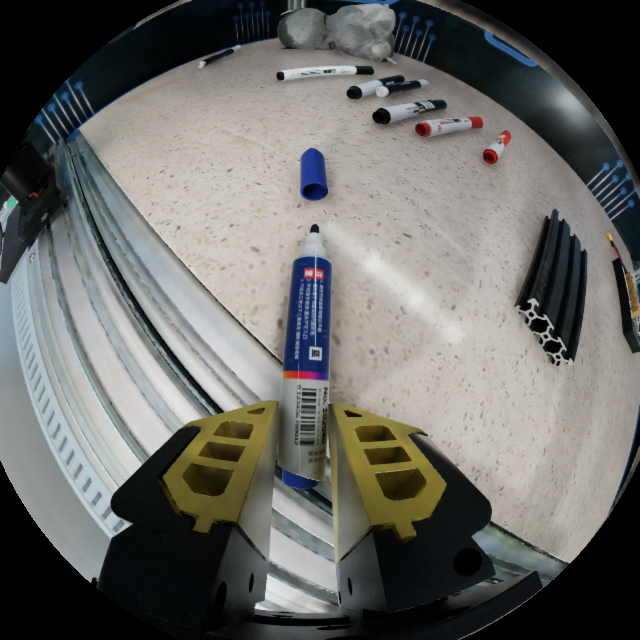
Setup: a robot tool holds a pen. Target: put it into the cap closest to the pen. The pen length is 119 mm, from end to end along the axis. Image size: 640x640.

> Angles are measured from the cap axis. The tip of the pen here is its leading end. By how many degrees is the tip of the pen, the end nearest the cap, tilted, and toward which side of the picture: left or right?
6° to the right
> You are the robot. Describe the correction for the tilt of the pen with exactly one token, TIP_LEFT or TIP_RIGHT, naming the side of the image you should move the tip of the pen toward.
TIP_LEFT
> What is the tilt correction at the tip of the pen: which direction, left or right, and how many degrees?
Left, 6°
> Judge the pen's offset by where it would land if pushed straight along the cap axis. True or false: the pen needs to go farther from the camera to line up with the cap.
False
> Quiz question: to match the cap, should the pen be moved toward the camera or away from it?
Toward it
